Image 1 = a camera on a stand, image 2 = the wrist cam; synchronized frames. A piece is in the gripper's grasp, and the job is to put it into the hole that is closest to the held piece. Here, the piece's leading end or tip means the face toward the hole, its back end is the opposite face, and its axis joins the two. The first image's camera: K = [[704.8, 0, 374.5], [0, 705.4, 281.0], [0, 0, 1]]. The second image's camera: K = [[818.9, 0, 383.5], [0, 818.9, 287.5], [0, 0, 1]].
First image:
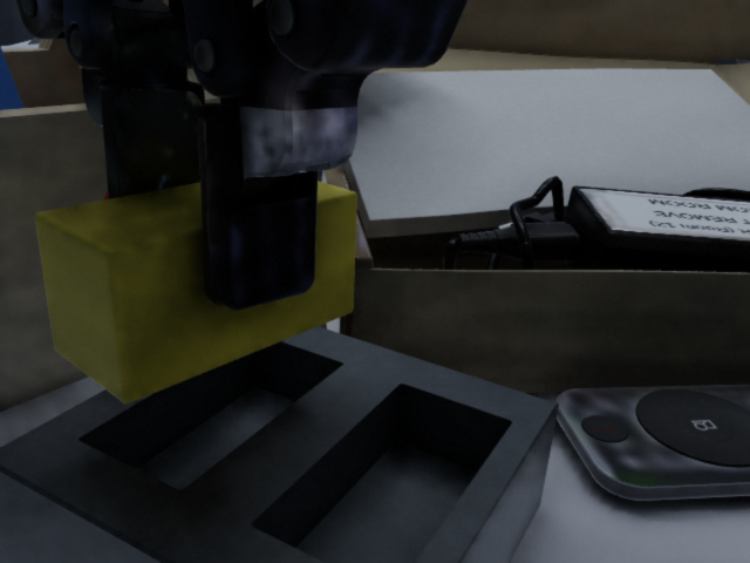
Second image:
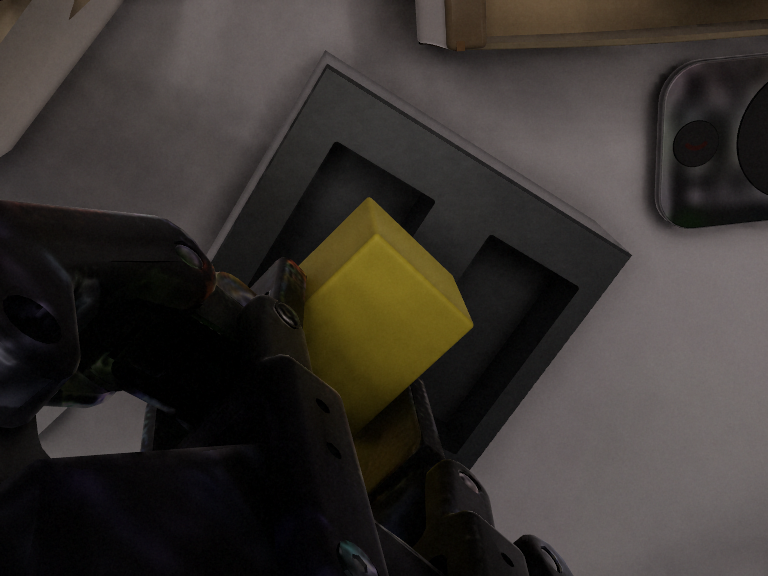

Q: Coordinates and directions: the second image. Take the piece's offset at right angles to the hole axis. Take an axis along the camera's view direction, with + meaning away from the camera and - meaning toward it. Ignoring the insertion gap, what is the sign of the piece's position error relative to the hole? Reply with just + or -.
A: +
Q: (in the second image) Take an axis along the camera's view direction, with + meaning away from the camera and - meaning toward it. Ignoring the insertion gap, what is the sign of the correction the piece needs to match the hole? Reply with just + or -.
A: -
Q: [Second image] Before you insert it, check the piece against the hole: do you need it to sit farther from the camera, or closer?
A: Closer
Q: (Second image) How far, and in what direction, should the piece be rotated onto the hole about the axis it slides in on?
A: 13.0 degrees counterclockwise
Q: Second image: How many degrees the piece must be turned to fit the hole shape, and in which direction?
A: 13.0° counterclockwise
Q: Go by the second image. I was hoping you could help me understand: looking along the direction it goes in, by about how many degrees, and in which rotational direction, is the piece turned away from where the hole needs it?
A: 13.0° clockwise
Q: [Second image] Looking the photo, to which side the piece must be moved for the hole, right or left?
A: Right
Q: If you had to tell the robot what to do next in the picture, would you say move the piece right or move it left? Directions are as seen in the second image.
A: I'd say move it right.
